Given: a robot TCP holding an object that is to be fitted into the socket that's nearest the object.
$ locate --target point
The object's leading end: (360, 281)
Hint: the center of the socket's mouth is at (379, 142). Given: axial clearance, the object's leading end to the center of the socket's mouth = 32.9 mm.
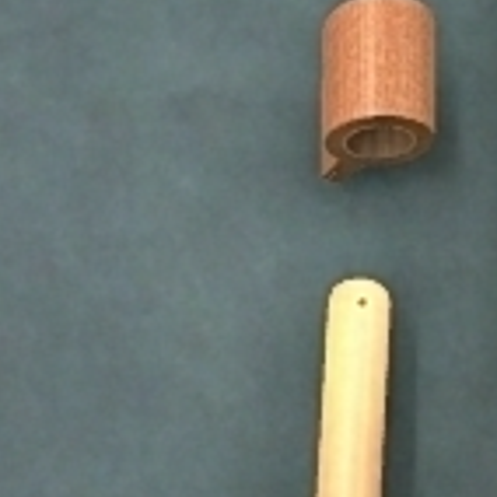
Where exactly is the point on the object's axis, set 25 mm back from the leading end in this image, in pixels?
(354, 382)

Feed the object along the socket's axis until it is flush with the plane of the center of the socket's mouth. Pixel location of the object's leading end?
(360, 146)

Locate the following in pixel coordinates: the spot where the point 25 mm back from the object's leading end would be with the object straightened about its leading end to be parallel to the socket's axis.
(361, 383)

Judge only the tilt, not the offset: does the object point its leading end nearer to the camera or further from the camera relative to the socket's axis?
Further

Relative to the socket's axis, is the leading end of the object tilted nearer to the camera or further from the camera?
Further

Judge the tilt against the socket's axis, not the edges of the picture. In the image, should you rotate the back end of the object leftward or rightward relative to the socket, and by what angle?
Rightward, 3°

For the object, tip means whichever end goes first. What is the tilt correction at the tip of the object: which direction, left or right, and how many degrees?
Left, 3°

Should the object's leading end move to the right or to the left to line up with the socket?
Right

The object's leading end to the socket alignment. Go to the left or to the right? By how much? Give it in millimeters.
Right, 5 mm
